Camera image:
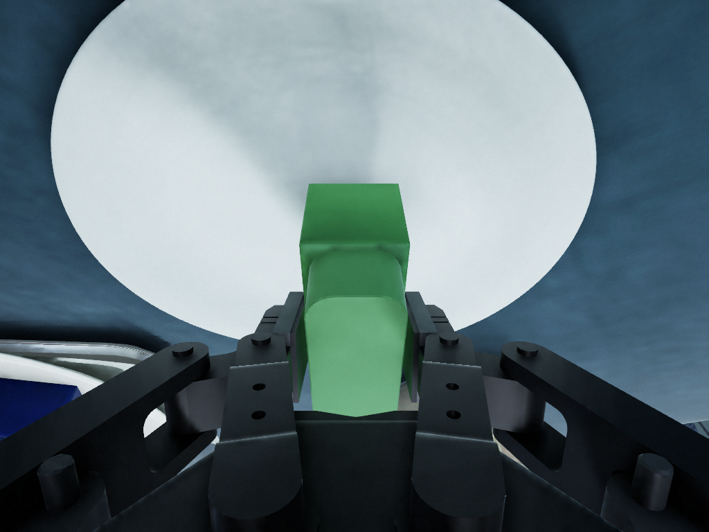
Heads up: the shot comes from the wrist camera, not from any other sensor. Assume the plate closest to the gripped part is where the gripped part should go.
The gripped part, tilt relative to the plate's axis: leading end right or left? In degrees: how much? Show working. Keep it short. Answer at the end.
Leading end at (353, 255)
50 mm back along its center line: (355, 353)
If it were straight, that would be at (353, 373)
The difference has a component of 0.5 px right
At about 3.14 px/mm, that's 0.5 / 3.14 = 0.2 mm
Its rear end leans asin(0.2 / 50) = 0° that way
Final answer: 0°
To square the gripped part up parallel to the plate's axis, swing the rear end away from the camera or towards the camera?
Away
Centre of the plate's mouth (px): (325, 236)
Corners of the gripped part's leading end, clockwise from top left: (307, 182), (399, 181), (389, 313), (316, 313)
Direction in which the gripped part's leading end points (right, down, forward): [-0.01, -0.62, 0.78]
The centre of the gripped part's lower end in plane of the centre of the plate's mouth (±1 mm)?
No
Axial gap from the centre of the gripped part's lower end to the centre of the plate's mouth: 12.7 mm
